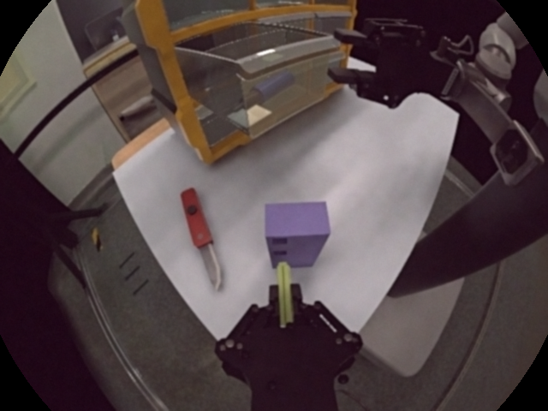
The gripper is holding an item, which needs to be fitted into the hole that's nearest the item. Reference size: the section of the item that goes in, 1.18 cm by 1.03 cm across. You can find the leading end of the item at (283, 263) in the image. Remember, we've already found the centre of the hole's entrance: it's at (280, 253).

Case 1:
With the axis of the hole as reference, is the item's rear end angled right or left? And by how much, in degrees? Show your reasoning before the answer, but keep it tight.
Leading end at (283, 263)
50 mm back along its center line: (286, 319)
If it were straight, that would be at (285, 319)
The difference has a component of 0.9 px right
At about 1.19 px/mm, that's 0.9 / 1.19 = 0.8 mm
Its rear end leans asin(0.8 / 50) = 1° that way, so its leading end points left
Final answer: 1° right
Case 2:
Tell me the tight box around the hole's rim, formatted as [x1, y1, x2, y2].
[273, 250, 286, 255]
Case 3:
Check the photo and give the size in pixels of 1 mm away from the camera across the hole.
0.3
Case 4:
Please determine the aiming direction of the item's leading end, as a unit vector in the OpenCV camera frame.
[-0.04, -0.88, 0.48]
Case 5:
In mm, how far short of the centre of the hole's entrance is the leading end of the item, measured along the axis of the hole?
10.0 mm
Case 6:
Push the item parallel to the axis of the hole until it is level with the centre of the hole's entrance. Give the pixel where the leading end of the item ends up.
(282, 252)
